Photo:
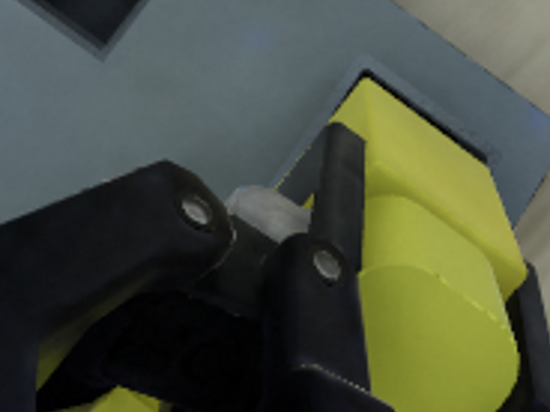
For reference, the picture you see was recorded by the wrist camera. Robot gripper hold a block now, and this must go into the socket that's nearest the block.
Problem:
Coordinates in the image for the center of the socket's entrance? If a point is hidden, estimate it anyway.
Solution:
(382, 180)
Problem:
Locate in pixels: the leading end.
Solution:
(378, 186)
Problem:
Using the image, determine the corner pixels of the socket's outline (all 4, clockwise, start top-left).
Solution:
(364, 66), (489, 157), (400, 298), (270, 204)
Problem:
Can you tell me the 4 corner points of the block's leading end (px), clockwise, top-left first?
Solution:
(365, 74), (491, 170), (390, 297), (262, 203)
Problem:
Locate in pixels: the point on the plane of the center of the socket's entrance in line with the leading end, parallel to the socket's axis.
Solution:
(367, 176)
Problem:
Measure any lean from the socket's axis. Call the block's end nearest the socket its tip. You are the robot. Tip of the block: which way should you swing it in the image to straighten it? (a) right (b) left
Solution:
b
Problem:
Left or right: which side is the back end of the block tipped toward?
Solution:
Left
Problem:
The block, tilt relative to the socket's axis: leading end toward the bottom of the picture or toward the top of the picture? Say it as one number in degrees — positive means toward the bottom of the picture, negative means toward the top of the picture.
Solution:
-15
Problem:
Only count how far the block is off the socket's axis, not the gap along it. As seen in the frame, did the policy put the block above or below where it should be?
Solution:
Above
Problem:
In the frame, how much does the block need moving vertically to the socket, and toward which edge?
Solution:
0.9 mm, toward the bottom edge
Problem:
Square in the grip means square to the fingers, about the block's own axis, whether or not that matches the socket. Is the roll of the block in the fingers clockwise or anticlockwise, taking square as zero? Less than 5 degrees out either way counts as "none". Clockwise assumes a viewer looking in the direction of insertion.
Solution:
none
